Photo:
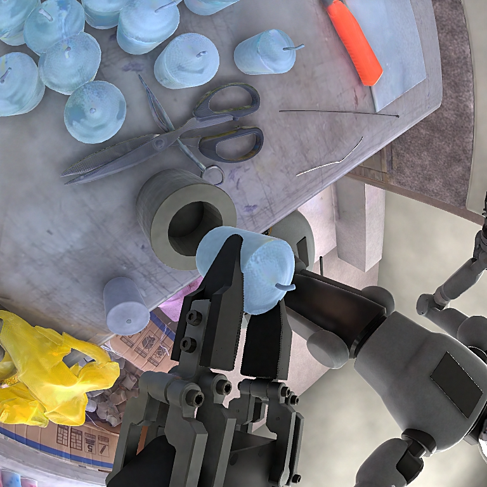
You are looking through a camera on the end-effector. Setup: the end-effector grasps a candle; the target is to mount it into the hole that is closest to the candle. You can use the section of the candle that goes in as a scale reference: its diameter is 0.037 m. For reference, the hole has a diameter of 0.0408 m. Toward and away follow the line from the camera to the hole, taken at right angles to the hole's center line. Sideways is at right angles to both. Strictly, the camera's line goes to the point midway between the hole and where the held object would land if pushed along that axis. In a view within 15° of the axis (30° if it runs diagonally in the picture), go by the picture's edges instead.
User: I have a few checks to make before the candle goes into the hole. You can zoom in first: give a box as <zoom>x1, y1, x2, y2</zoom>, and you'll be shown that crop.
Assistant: <zoom>120, 180, 360, 420</zoom>
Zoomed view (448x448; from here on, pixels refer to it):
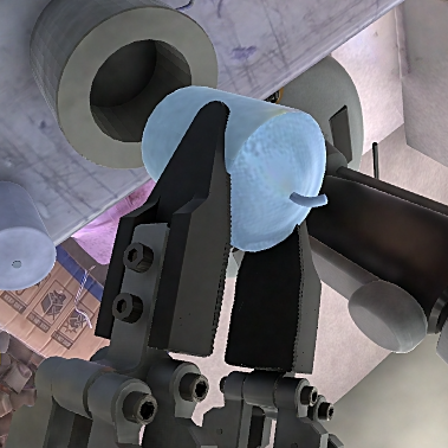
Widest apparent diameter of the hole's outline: 112 px
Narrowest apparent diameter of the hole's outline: 93 px
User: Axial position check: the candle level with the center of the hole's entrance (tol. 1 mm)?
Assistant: No
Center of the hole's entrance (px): (142, 93)
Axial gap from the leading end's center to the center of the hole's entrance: 35 mm
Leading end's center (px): (185, 137)
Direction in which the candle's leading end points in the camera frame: [-0.64, -0.26, 0.72]
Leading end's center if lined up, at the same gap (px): (186, 136)
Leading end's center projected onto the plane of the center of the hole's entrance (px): (142, 94)
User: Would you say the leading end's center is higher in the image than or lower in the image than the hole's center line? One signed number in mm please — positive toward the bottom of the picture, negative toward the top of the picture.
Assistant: 0
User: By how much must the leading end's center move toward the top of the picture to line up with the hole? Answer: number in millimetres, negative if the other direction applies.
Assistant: 0
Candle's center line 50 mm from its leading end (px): (307, 198)
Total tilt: 12 degrees
